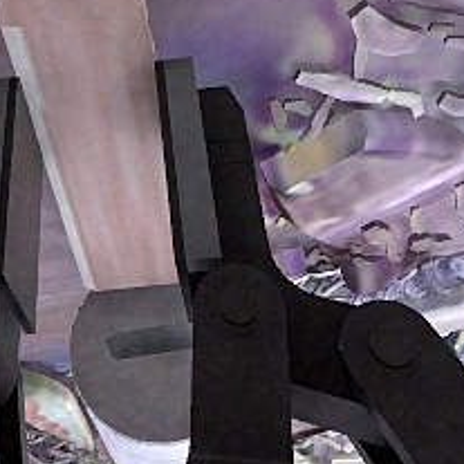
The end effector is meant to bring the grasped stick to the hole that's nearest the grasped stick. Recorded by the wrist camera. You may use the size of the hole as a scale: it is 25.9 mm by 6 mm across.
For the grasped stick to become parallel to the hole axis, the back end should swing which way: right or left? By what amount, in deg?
Left, 4°

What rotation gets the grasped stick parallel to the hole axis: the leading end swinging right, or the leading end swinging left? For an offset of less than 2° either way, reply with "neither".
Right

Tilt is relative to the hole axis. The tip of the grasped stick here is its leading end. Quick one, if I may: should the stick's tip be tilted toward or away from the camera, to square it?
Away

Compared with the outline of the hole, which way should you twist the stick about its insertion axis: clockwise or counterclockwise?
Twist it counterclockwise.

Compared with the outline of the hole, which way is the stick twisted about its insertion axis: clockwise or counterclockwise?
It's twisted clockwise.
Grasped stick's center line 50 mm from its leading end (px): (99, 113)
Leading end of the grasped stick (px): (141, 275)
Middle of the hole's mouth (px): (161, 339)

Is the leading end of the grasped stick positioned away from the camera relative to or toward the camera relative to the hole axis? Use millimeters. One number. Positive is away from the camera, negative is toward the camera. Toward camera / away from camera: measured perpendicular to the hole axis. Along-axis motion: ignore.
4.4

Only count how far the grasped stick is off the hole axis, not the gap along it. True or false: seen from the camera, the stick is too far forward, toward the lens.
False

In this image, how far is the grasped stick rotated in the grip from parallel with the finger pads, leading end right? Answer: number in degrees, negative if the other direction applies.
1
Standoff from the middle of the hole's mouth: 18.8 mm
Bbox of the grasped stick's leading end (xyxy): [84, 261, 198, 290]
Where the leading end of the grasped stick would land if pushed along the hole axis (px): (157, 320)
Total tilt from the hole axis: 5°
